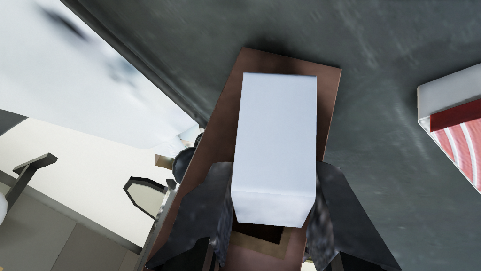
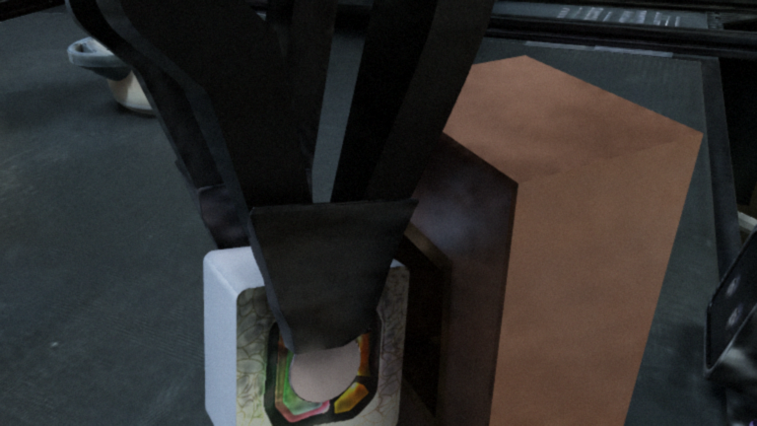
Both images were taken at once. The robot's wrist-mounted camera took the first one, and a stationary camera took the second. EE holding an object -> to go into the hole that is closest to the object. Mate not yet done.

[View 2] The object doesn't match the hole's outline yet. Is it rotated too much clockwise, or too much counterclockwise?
It's rotated too much counterclockwise.

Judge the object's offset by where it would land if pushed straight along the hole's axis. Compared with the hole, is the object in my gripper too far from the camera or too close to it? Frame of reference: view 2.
It's too far from the camera.

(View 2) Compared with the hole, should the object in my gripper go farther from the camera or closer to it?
It should go closer to the camera.

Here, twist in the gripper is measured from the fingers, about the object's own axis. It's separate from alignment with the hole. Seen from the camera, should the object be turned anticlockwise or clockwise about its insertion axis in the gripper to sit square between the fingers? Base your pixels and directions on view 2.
Anticlockwise

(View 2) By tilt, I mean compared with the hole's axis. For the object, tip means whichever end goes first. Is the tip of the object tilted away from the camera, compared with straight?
Yes

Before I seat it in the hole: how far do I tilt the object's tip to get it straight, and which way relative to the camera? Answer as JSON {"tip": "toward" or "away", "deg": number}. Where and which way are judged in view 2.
{"tip": "toward", "deg": 8}

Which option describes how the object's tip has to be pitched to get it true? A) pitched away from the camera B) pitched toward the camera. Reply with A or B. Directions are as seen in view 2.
B

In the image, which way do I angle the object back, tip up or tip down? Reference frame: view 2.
Tip up

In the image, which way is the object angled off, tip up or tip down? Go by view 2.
Tip down
